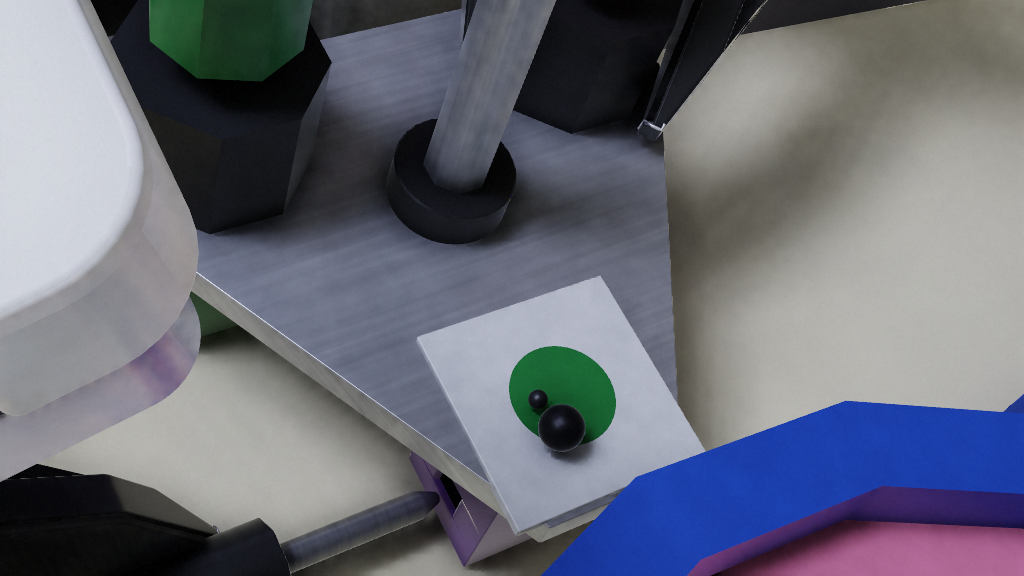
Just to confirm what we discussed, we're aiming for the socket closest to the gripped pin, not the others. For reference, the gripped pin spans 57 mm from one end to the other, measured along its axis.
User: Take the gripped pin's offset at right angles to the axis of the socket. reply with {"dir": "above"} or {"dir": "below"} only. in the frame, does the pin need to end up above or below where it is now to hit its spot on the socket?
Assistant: {"dir": "above"}

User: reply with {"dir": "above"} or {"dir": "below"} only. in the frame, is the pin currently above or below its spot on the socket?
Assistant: {"dir": "below"}

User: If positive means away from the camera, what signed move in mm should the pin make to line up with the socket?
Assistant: -1.9 mm

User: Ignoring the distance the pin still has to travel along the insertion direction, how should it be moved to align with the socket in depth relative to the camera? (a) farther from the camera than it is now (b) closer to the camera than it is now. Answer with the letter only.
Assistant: b

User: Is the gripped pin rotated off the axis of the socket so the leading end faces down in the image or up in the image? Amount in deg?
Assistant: up, 1°

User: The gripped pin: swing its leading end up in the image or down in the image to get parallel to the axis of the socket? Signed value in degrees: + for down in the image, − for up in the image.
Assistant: 1
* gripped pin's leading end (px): (438,496)
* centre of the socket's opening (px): (448,488)
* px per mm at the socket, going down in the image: 6.0
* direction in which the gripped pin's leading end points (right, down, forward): [0.85, -0.29, 0.44]
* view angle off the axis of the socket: 69°
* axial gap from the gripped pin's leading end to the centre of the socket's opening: 1.6 mm
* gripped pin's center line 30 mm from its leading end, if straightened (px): (271,561)
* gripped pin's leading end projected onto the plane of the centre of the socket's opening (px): (446,493)
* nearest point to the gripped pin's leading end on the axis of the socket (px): (440,491)
